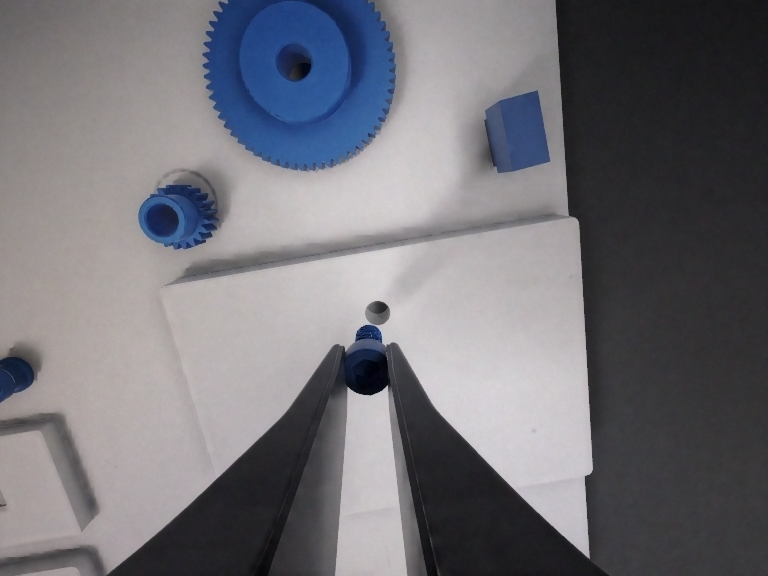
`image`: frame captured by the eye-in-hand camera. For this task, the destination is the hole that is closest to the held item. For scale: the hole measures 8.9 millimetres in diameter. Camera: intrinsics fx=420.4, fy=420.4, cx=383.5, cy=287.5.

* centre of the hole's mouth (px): (377, 313)
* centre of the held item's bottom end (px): (368, 336)
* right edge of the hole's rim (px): (390, 313)
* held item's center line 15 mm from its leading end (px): (367, 353)
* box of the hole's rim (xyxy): [365, 301, 390, 324]
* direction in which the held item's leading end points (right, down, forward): [-0.01, -0.22, 0.98]
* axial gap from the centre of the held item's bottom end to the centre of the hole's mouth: 0.0193 m
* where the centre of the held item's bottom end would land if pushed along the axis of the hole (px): (369, 318)
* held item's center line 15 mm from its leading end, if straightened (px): (368, 354)
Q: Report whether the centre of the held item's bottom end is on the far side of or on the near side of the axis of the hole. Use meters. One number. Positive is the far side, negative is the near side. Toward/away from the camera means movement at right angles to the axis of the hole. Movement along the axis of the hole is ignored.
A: 0.0019
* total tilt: 1°
